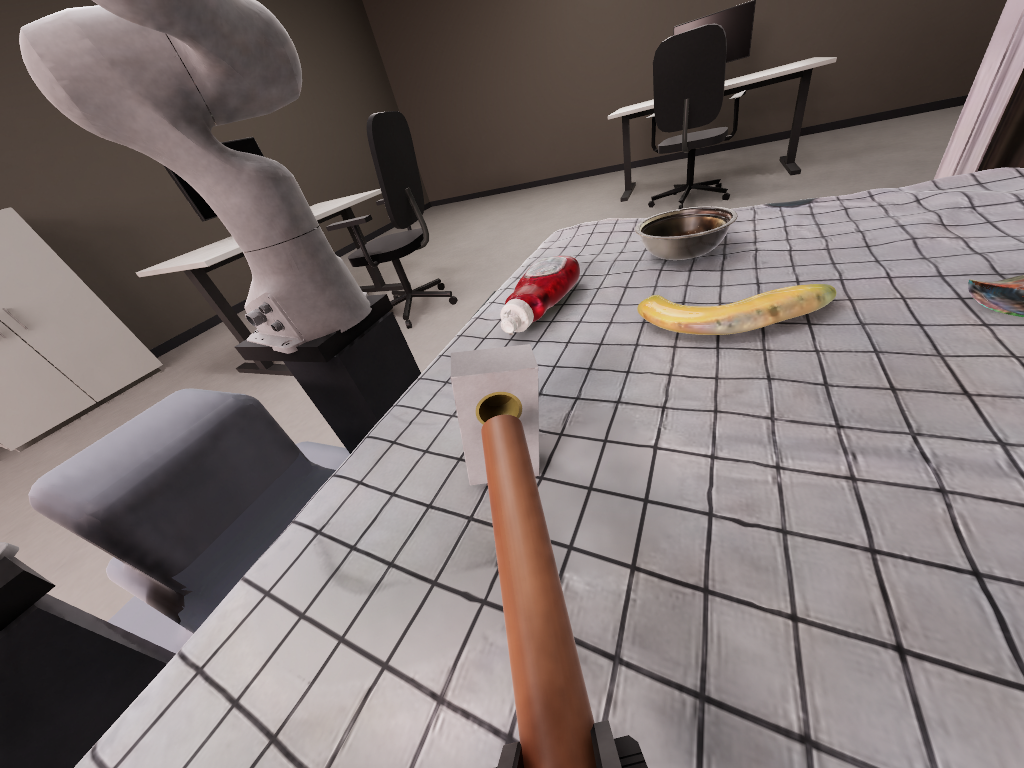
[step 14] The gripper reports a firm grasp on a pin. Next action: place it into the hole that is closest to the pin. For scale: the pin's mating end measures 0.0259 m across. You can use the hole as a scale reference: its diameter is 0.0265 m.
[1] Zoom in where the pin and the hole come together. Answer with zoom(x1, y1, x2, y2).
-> zoom(400, 390, 600, 590)
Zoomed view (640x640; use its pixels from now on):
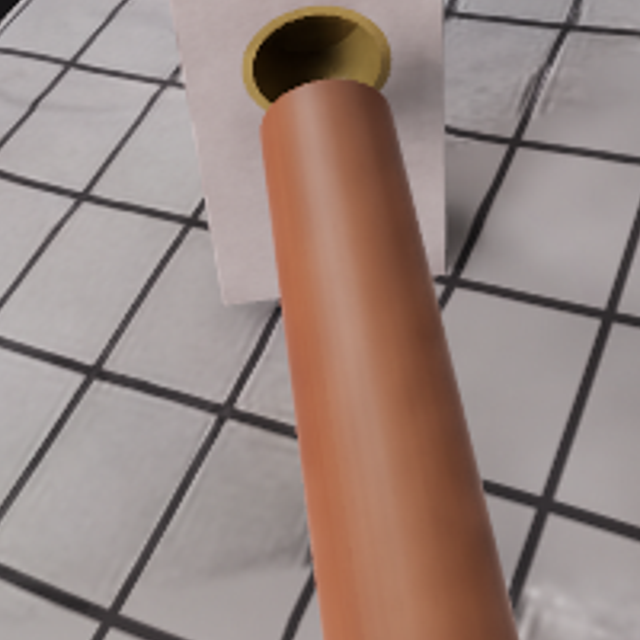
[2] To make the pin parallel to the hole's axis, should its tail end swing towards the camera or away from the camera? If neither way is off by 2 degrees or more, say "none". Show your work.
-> If it were straight, the pin would be seen about 42° from end-on
It's seen about 49° from end-on
Its tail end leans 49 - 42 = 7° away from the camera, so its leading end points towards the camera
So: towards
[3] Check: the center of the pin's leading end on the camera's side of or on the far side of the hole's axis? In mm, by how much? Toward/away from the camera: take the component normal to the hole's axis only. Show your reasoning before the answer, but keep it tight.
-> Leading end at (325, 121), hole at (317, 66)
Gap along the axis ≈ 17.4 mm
Pushed straight in, it lands at (316, 65)
Its miss has a component of 1.0 px towards the camera
Scale that way ≈ 3.78 px/mm
Offset = 1.0 / 3.78 = 0.3 mm
So: 0.3 mm to the camera's side
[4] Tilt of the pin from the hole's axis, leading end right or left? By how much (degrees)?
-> 1 degree left
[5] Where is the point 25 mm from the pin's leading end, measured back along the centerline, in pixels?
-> (345, 226)
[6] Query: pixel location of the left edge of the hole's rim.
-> (253, 77)
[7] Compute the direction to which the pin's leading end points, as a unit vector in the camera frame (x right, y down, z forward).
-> [-0.16, -0.65, 0.74]
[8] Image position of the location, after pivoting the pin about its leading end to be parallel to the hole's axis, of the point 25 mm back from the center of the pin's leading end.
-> (341, 216)
